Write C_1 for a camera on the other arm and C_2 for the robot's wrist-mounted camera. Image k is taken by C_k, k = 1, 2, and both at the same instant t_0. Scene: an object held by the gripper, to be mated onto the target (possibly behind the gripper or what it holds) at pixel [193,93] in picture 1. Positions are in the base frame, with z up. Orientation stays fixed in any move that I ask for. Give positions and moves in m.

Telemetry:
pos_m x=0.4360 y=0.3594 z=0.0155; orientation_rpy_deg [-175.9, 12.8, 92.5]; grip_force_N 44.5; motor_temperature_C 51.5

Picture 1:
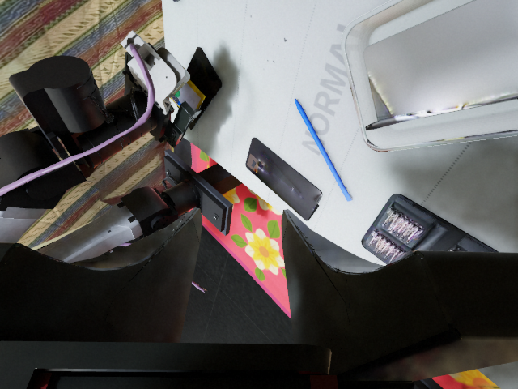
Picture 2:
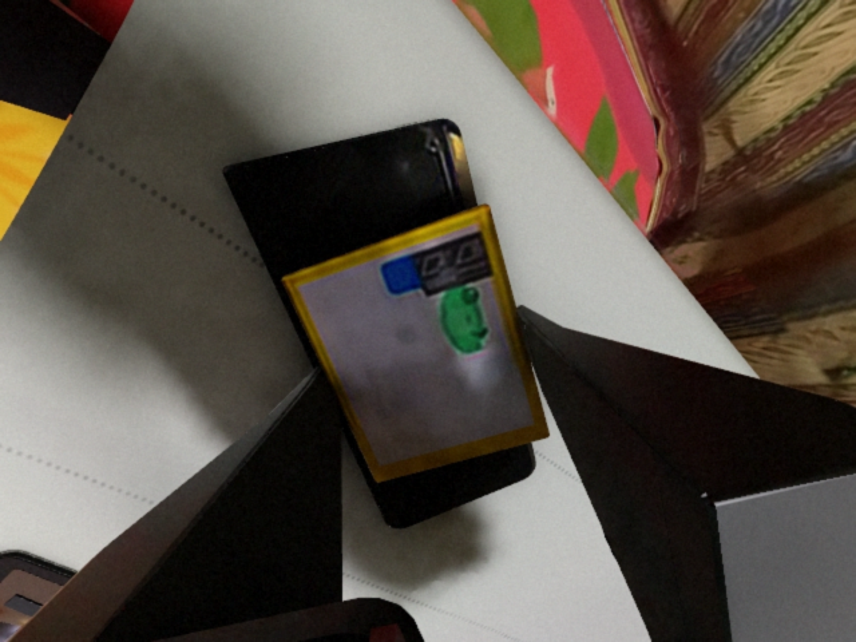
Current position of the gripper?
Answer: x=0.4360 y=0.3594 z=0.0155

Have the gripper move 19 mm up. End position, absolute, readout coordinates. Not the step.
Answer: x=0.4360 y=0.3594 z=0.0345

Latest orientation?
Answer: [-175.9, 12.8, 92.5]
